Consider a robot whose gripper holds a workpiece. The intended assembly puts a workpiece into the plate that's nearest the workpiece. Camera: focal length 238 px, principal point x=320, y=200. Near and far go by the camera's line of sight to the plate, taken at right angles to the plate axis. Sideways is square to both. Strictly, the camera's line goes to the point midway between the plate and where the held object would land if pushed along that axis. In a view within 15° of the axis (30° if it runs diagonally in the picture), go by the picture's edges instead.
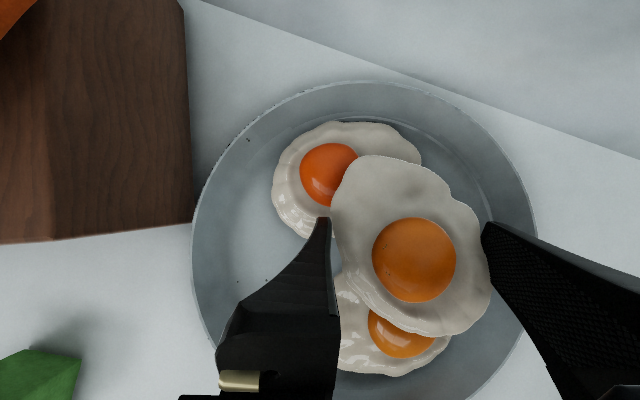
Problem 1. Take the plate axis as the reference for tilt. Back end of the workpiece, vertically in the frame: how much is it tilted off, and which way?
6°, up
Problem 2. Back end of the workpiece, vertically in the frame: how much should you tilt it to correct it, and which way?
6°, down
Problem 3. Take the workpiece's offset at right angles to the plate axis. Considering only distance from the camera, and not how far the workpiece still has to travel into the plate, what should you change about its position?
Move it closer to the camera
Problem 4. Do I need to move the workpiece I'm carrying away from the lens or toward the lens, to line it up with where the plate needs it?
I need to move it toward the lens.
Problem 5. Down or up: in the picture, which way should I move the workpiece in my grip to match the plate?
down
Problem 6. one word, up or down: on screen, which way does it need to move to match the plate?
down
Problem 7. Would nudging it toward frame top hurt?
Yes
